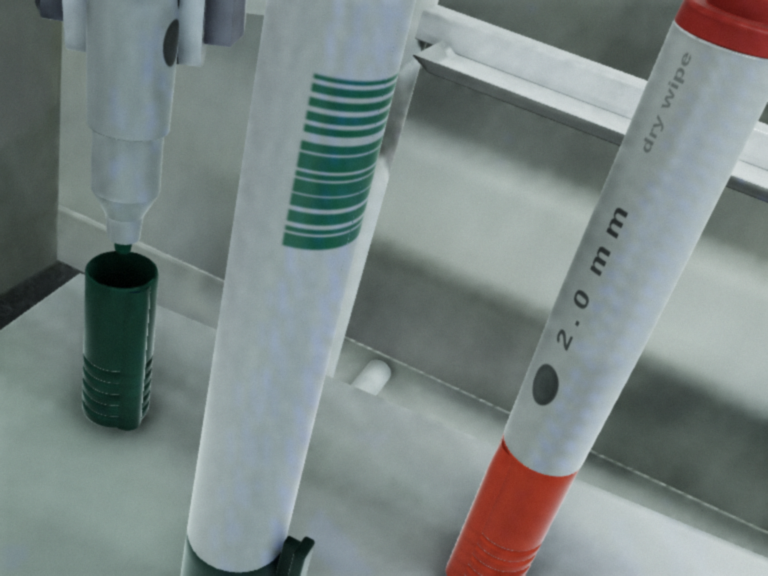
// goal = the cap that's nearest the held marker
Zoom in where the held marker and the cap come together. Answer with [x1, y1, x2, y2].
[20, 160, 190, 330]
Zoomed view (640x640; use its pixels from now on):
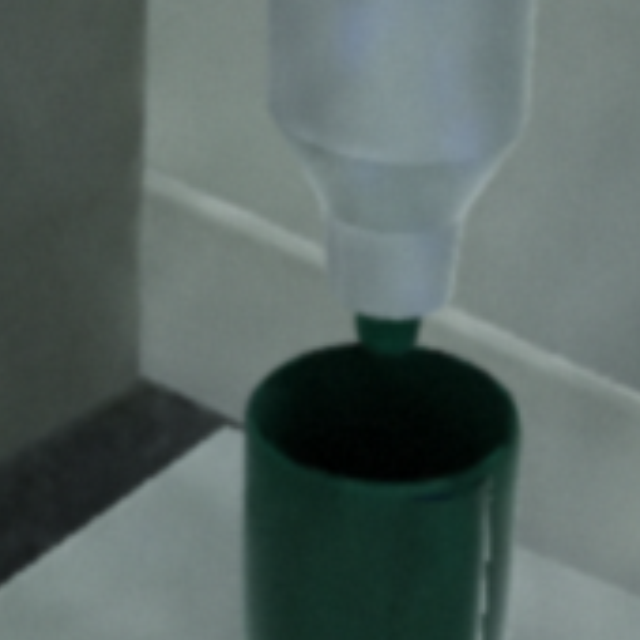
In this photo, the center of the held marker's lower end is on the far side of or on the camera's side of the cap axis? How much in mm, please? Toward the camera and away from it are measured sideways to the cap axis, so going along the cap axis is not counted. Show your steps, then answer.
Bottom at (386, 351), cap at (386, 414)
Gap along the axis ≈ 4.9 mm
Pushed straight in, it lands at (381, 418)
Its miss has a component of 4.7 px towards the camera
Scale that way ≈ 9.59 px/mm
Offset = 4.7 / 9.59 = 0.5 mm
Answer: Camera's side, 0.5 mm
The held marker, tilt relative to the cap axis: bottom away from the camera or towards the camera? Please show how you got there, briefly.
If it were straight, the held marker would be seen about 56° from end-on
It's seen about 60° from end-on
Its top leans 60 - 56 = 4° away from the camera, so its bottom points towards the camera
Answer: Towards
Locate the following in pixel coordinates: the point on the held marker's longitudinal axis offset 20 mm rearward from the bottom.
(403, 42)
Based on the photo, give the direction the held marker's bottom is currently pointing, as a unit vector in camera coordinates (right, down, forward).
[-0.20, 0.84, 0.50]
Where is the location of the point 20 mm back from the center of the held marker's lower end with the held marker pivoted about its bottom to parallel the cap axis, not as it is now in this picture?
(408, 54)
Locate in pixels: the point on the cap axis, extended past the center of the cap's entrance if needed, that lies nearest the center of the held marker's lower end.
(391, 347)
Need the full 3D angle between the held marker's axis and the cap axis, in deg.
4 degrees
